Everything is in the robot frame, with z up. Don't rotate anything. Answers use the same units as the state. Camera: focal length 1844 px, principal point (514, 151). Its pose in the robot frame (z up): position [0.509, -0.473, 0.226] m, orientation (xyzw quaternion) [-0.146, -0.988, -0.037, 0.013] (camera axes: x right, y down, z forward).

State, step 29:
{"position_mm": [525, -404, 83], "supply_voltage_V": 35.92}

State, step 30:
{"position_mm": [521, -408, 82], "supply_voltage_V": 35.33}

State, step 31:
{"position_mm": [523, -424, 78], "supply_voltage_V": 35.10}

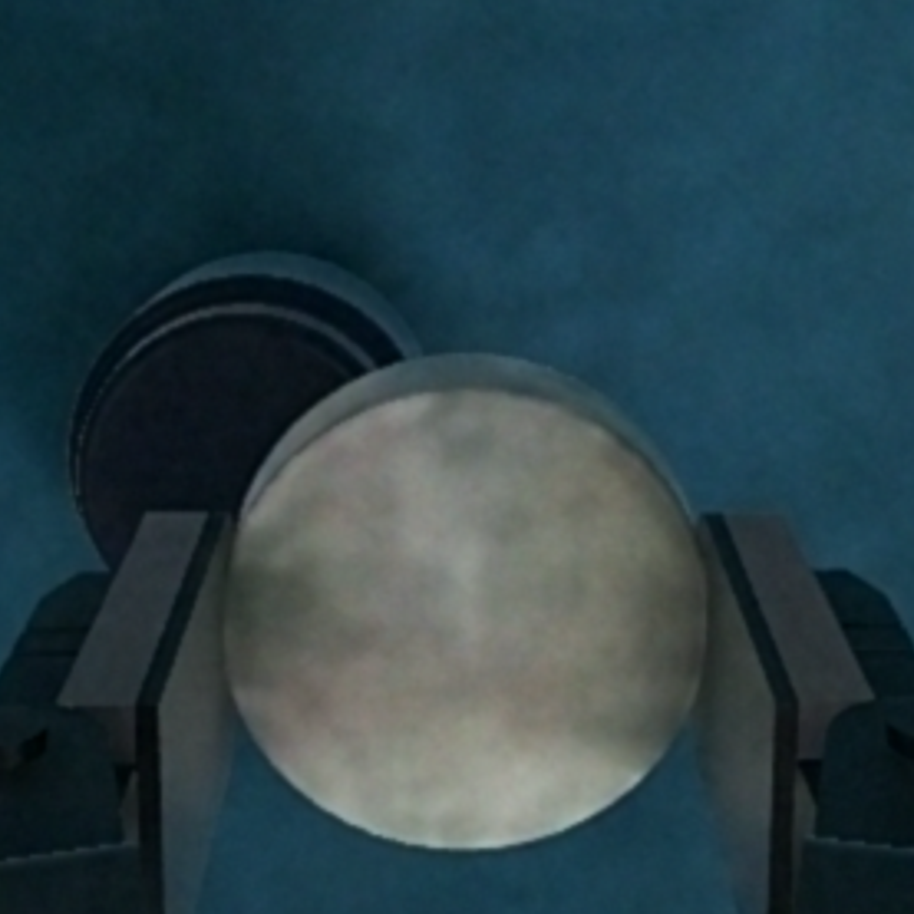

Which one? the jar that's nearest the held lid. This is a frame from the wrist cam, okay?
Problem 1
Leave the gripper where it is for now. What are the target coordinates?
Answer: [523, -424, 78]

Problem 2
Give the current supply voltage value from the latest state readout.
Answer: 35.10 V

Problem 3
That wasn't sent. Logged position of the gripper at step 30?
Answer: [521, -408, 82]

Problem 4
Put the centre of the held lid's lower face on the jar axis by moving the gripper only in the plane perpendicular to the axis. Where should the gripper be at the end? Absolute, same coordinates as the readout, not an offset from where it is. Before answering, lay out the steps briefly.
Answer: Now at [523, -424, 78]
Move by [22, -6, 0]
x: 523 + 22 = 545
y: -424 - 6 = -430
z: 78 + 0 = 78
Answer: [545, -430, 78]
